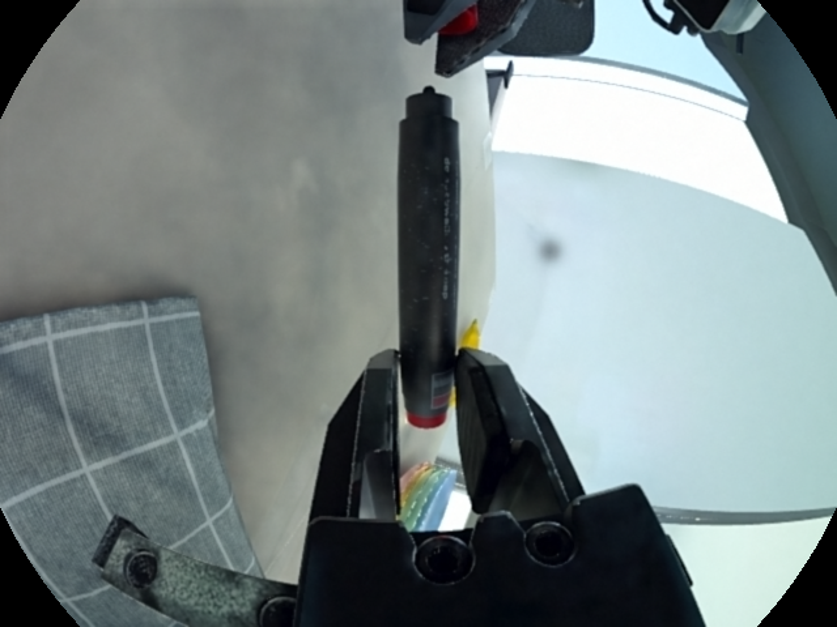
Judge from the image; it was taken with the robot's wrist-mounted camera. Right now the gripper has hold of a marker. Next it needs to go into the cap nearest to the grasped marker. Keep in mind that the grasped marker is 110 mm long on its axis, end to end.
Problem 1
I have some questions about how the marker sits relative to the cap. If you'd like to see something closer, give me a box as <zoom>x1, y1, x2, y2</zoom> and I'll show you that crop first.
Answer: <zoom>310, 0, 600, 290</zoom>
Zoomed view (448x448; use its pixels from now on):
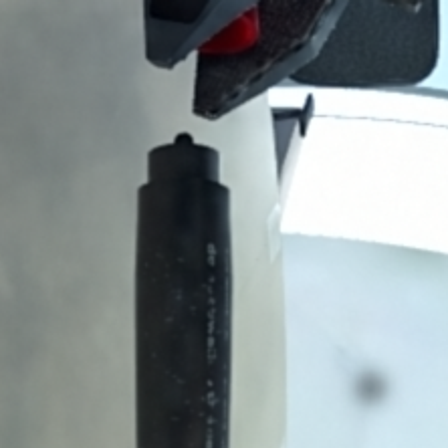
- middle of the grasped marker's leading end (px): (183, 132)
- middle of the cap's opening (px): (211, 30)
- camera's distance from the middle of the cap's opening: 11.2 cm
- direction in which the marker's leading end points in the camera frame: [0.00, -0.96, -0.29]
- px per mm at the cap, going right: 5.1
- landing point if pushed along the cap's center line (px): (193, 37)
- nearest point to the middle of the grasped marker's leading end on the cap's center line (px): (202, 127)
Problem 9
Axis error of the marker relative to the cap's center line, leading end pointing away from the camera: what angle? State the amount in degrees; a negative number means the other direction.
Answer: 0.5
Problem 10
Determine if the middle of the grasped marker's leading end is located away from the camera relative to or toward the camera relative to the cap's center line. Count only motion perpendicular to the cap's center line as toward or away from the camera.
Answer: away
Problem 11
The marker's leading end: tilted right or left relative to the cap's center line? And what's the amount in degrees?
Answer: 5.1° left
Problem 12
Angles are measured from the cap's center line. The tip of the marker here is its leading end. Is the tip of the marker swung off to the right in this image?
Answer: No.
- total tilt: 5.2°
